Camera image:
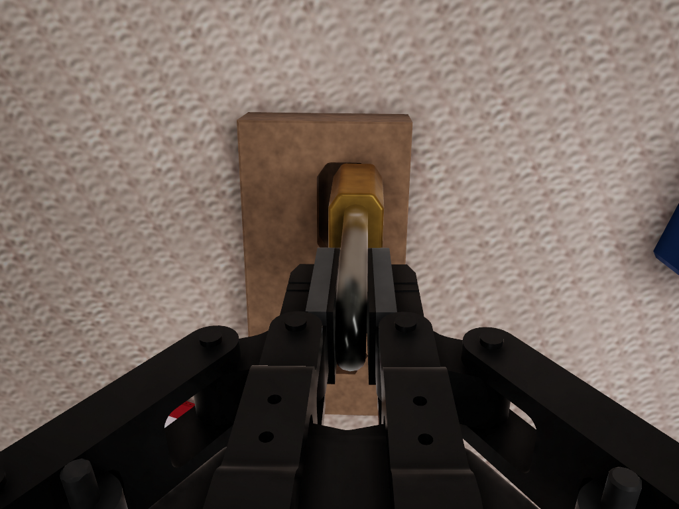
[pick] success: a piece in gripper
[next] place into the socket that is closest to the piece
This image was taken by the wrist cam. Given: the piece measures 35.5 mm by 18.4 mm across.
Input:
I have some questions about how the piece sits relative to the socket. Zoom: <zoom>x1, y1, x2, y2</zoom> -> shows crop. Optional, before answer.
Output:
<zoom>220, 50, 530, 360</zoom>
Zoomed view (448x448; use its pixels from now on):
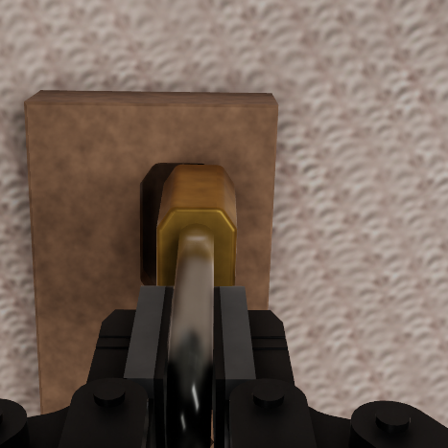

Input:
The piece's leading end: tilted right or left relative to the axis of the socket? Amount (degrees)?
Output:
0°

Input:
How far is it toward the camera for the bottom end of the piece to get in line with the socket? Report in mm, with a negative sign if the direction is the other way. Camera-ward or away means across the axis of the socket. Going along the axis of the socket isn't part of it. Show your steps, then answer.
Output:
Leading end at [198, 227], socket at [179, 233]
Gap along the axis ≈ 2.6 mm
Pushed straight in, it lands at [198, 224]
Its miss has a component of 10.3 px toward the camera
Scale that way ≈ 3.57 px/mm
Offset = 10.3 / 3.57 = 2.9 mm
Final answer: -2.9

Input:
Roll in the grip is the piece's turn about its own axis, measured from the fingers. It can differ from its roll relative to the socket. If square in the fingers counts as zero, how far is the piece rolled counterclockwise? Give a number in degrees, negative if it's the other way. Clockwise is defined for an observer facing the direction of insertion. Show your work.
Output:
Across its leading end, its midline runs from [163, 226] to [233, 228]
Square in the fingers, that would run from [163, 227] to [233, 227]
So it's rolled about 1° clockwise
Final answer: -1

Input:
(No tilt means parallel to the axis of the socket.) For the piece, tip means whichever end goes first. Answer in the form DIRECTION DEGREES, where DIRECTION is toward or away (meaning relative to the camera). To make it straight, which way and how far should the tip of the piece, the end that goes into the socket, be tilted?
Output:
away 6

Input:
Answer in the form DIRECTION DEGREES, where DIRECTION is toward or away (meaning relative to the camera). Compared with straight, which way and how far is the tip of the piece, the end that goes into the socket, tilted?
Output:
toward 6
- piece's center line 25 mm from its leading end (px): [196, 267]
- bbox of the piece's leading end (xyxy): [163, 163, 234, 287]
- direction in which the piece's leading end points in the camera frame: [0.05, -0.46, 0.89]
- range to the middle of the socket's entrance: 22.8 cm
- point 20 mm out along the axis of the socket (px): [177, 256]
